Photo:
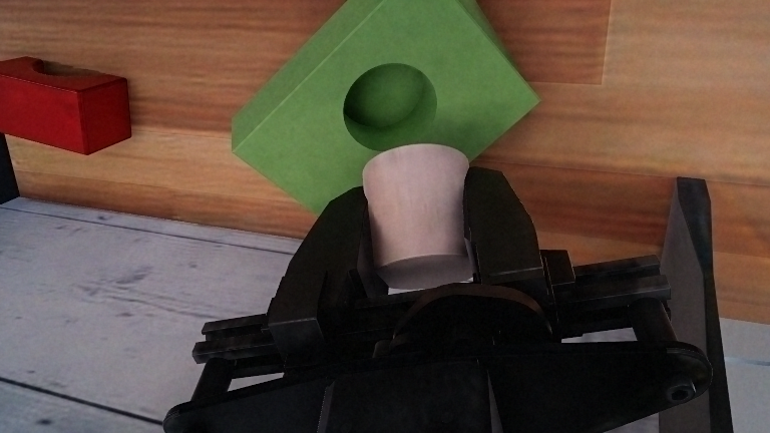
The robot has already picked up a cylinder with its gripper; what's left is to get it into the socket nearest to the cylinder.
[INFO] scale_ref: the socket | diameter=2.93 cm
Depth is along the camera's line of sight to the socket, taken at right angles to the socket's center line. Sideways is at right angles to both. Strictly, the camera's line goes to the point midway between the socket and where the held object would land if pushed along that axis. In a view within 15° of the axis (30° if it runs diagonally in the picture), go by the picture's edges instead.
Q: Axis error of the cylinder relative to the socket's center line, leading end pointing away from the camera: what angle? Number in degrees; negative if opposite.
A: -29
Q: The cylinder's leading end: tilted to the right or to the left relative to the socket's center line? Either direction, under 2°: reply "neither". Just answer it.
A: Right
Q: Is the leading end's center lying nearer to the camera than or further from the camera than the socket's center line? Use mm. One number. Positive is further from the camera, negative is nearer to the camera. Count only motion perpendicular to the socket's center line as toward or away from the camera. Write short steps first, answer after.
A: Leading end at x=415, y=168, socket at x=390, y=109
Gap along the axis ≈ 32.1 mm
Pushed straight in, it lands at x=390, y=117
Its miss has a component of 7.1 px further from the camera
Scale that way ≈ 2.91 px/mm
Offset = 7.1 / 2.91 = 2.4 mm
So: 2.4
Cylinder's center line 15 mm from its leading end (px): x=421, y=220
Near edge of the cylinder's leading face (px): x=395, y=146
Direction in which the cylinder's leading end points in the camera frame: [-0.08, -0.92, 0.38]
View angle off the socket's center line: 28°
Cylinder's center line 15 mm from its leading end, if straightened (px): x=429, y=199
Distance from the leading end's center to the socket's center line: 2.6 mm
